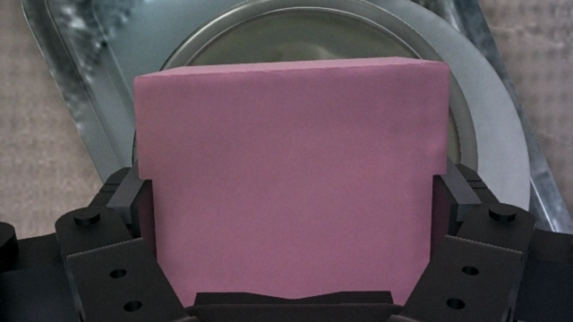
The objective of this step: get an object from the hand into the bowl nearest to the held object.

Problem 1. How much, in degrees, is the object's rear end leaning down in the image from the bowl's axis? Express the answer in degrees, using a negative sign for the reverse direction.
9

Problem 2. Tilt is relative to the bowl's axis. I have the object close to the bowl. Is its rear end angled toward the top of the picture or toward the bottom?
Bottom

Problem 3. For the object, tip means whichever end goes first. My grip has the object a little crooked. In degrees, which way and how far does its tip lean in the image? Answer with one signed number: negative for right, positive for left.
-4°

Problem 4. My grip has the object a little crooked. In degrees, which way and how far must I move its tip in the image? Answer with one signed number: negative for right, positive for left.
4°

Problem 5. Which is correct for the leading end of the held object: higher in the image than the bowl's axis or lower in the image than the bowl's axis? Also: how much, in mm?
0.0 mm

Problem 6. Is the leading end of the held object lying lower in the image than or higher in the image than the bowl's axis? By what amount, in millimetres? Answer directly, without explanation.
0.0 mm

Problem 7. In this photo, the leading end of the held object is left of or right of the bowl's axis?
left

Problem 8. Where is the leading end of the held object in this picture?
[290, 170]

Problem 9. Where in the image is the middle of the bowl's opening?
[308, 164]

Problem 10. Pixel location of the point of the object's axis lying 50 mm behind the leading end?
[292, 214]

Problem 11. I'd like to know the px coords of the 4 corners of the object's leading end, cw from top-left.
[174, 61], [401, 56], [397, 269], [187, 274]

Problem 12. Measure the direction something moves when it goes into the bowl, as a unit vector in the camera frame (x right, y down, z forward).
[-0.07, -0.04, 1.00]

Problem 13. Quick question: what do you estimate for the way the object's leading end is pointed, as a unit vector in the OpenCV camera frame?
[0.00, -0.20, 0.98]

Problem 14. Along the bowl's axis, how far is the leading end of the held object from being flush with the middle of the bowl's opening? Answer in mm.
Hard to tell from nearly end-on: about 15 to 39 mm. A side view would help.

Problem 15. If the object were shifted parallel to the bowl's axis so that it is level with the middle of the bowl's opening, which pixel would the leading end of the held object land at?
[283, 165]

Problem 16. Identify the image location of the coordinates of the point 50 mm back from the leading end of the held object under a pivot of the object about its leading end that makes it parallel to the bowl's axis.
[305, 181]
